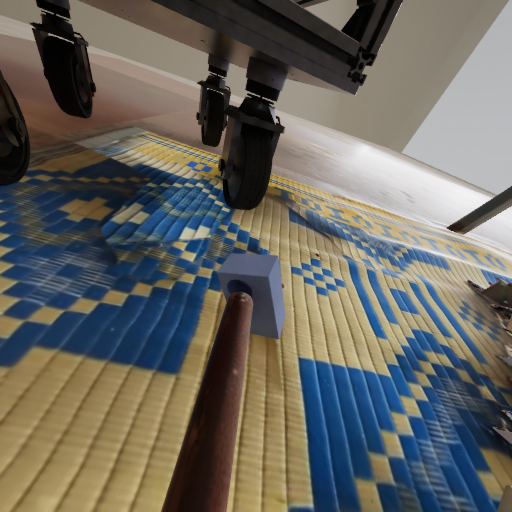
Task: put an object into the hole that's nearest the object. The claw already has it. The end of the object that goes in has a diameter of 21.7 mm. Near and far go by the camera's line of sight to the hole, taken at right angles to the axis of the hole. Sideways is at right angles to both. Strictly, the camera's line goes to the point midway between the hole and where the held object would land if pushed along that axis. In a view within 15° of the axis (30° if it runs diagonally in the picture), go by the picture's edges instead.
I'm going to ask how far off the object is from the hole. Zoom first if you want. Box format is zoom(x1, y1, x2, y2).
zoom(130, 260, 280, 410)
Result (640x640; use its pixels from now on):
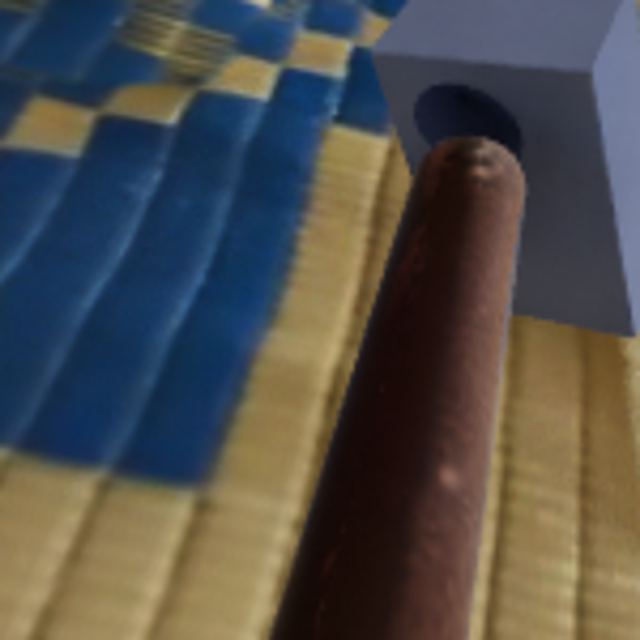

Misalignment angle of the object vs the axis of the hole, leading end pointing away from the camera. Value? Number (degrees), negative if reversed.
13

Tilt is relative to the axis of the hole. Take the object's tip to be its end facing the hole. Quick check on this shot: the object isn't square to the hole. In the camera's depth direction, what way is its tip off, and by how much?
Away from the camera, 13°

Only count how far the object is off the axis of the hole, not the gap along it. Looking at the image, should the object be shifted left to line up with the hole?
Yes

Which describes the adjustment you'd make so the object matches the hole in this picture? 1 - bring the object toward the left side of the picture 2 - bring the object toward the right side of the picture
1

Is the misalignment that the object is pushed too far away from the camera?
No

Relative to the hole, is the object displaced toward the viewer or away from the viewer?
Toward the viewer

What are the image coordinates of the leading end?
(471, 176)

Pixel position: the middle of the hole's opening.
(467, 129)

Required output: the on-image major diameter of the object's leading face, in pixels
107 px

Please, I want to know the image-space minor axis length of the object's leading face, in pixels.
83 px

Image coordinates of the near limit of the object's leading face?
(491, 137)

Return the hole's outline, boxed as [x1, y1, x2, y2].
[413, 83, 523, 172]

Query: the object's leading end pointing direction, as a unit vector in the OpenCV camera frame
[0.08, -0.45, 0.89]

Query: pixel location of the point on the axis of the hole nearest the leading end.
(443, 171)

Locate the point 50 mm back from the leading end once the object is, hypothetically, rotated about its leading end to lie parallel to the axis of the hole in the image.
(342, 416)

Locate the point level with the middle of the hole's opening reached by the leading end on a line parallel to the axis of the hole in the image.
(494, 133)
